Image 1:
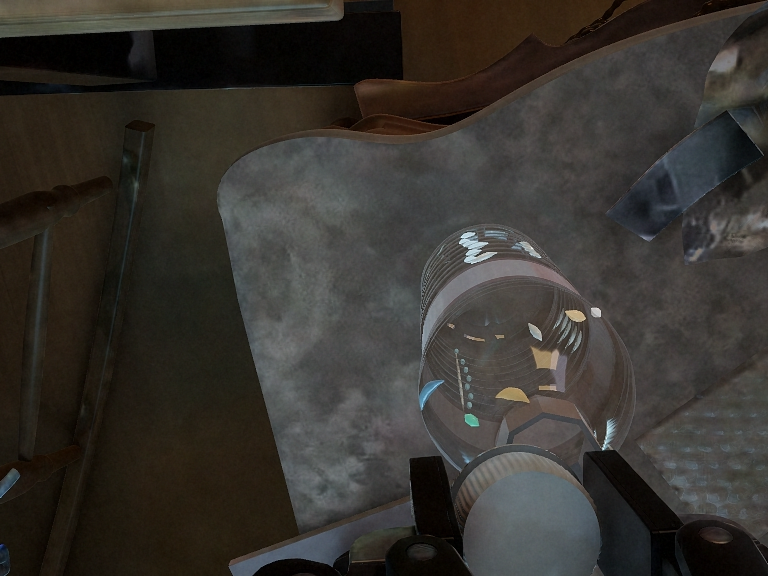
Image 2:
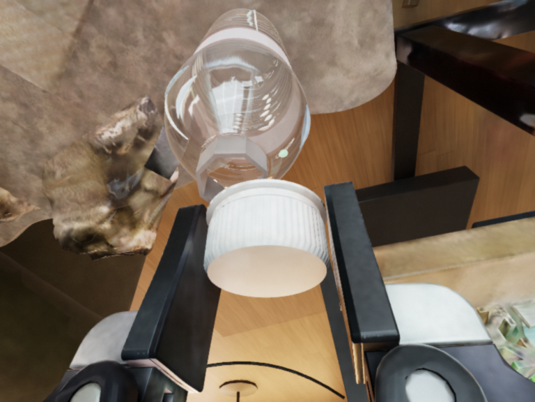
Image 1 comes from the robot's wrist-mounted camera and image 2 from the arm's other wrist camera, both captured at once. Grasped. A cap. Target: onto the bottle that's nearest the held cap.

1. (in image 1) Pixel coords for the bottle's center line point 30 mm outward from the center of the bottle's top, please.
(575,524)

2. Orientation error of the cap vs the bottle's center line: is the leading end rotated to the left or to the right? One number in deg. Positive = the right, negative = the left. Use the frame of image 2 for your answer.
1

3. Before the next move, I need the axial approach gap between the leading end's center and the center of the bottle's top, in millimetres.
22

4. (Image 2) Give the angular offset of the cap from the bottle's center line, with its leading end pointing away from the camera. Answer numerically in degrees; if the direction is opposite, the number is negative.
-12

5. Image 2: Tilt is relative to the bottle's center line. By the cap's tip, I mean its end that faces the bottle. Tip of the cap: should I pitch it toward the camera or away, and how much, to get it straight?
Away, 12°

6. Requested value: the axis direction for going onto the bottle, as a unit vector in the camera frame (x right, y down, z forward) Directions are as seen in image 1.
[0.05, -0.22, 0.97]

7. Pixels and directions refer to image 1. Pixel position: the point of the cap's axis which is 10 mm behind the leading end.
(526,530)

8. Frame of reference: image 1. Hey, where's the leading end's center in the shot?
(516,514)

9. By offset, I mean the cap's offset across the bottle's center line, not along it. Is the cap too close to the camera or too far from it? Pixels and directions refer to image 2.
Too close

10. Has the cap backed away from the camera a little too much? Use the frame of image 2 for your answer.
No

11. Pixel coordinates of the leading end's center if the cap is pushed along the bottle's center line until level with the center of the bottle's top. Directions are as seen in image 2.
(263,172)

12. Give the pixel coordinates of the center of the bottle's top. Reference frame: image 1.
(551,459)

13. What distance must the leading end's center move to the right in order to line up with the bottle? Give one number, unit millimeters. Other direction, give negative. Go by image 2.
-10

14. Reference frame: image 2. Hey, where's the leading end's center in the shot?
(266,218)

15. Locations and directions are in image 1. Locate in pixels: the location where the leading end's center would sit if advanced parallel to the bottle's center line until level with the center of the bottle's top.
(505,468)

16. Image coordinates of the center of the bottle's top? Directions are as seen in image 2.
(232,184)
